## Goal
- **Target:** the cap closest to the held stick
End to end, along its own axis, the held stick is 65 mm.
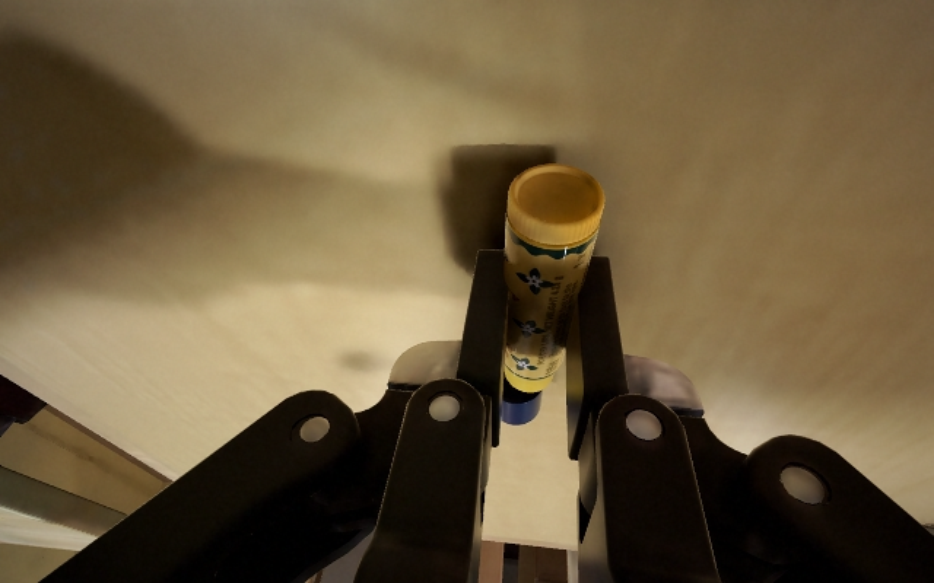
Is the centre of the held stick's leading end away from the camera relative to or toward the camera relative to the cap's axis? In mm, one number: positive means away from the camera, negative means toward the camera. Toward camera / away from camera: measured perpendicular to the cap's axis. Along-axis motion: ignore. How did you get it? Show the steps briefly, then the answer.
Leading end at (528, 372), cap at (515, 378)
Gap along the axis ≈ 4.3 mm
Pushed straight in, it lands at (528, 380)
Its miss has a component of 0.7 px toward the camera
Scale that way ≈ 3.07 px/mm
Offset = 0.7 / 3.07 = 0.2 mm
=> -0.2
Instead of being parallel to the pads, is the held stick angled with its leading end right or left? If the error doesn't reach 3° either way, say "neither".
neither
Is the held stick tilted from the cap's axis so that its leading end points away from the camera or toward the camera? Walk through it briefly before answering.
Leading end at (528, 372)
50 mm back along its center line: (546, 253)
If it were straight, that would be at (536, 238)
The difference has a component of 14.3 px toward the camera
At about 3.56 px/mm, that's 14.3 / 3.56 = 4.0 mm
Its back end leans asin(4.0 / 50) = 5° that way, so its leading end points away from the camera
=> away
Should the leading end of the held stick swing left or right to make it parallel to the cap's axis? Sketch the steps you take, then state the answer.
Leading end at (528, 372)
50 mm back along its center line: (546, 253)
If it were straight, that would be at (536, 238)
The difference has a component of 10.2 px right
At about 5.25 px/mm, that's 10.2 / 5.25 = 1.9 mm
Its back end leans asin(1.9 / 50) = 2° that way, so its leading end points left
=> right
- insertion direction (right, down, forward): [0.07, 0.66, 0.75]
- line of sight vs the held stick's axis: 27°
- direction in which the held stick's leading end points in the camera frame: [0.04, 0.59, 0.80]
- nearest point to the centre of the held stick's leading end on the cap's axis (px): (516, 370)
